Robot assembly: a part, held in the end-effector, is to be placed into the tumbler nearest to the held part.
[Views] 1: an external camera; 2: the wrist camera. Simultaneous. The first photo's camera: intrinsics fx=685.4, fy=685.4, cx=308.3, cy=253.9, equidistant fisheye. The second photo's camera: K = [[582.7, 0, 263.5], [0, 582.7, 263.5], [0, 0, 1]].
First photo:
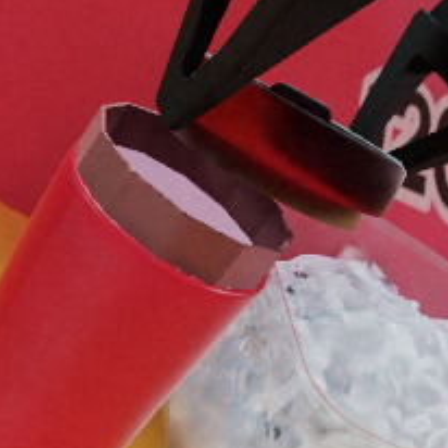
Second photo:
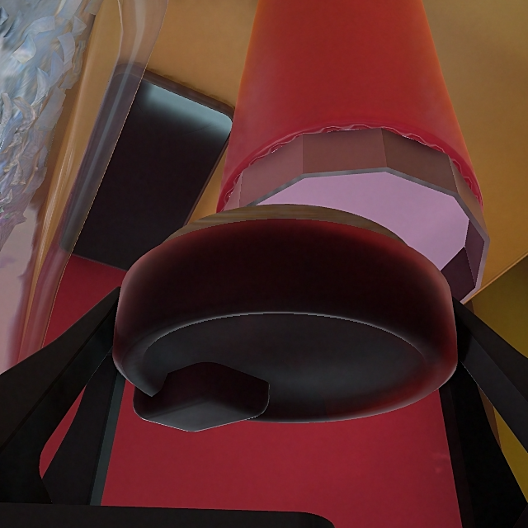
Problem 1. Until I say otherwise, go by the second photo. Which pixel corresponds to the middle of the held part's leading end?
x=283, y=283

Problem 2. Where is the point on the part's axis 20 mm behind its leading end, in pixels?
x=282, y=352

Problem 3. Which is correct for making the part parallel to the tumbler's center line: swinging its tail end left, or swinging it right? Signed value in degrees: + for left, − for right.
-0.9

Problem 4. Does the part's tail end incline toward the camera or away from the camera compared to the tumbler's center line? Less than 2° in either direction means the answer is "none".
Away

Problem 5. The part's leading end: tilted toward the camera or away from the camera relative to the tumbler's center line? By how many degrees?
Toward, 11.3°

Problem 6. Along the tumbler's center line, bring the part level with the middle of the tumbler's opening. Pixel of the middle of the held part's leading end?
x=284, y=256

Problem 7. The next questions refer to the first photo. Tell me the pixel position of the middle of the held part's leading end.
x=262, y=175

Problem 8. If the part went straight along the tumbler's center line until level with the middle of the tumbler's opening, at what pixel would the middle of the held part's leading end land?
x=245, y=196

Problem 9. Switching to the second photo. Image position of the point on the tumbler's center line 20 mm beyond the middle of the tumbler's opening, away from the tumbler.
x=353, y=329

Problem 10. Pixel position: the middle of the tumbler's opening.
x=349, y=272

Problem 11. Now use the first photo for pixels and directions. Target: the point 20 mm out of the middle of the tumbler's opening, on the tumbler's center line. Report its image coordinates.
x=234, y=125

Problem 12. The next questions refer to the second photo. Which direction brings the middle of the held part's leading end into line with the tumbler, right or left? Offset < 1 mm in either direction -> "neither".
Right

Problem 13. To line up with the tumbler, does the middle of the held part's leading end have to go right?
Yes

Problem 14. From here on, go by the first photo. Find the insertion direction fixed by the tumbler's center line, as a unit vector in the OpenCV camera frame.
[-0.61, 0.73, 0.30]

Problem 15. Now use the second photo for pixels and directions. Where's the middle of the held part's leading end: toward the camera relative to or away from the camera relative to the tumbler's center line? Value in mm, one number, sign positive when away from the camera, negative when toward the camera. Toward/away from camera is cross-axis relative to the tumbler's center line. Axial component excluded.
-7

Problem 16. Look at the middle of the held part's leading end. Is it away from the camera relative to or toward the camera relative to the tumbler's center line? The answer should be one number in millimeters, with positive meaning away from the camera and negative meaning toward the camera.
-7

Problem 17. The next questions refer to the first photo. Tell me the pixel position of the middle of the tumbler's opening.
x=199, y=173

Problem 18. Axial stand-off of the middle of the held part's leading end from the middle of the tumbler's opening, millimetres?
10 mm
